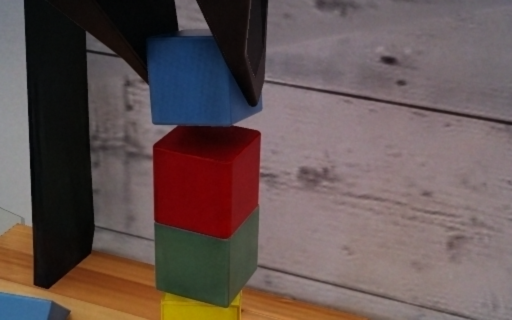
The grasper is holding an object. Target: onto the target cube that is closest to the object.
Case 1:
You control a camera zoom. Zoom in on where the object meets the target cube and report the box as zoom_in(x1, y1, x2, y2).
zoom_in(90, 0, 320, 230)
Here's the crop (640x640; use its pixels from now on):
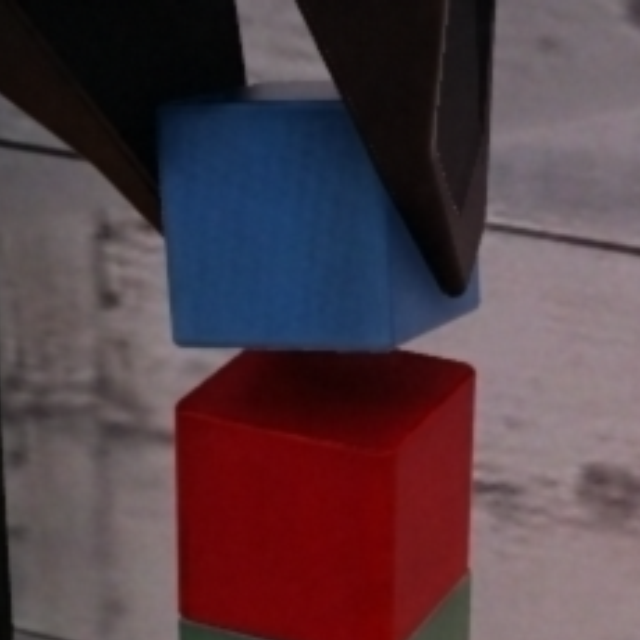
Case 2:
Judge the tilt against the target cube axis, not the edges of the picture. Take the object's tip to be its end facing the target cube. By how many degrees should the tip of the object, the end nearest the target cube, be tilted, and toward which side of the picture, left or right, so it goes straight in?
4° to the left
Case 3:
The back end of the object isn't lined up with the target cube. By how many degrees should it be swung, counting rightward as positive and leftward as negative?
+4°
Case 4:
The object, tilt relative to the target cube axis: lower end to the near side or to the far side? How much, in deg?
Near side, 14 deg
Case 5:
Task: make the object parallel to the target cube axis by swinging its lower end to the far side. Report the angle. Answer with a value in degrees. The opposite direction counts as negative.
14
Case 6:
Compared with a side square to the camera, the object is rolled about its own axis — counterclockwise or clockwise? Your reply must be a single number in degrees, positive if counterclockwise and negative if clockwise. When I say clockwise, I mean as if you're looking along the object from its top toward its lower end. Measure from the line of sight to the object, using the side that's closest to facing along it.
-25
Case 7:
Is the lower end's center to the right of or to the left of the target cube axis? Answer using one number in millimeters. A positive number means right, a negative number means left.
0
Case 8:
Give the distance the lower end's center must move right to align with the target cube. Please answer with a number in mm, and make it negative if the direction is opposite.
0
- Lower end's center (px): (330, 329)
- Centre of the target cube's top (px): (328, 384)
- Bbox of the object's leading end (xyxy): [169, 307, 483, 353]
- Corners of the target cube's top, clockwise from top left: (164, 406), (273, 321), (484, 363), (389, 455)
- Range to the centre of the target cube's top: 31.6 cm
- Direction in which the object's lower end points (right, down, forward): [0.05, 0.98, 0.21]
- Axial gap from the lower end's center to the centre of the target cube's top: 7 mm
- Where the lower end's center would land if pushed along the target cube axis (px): (329, 384)
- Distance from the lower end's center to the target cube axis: 0 mm
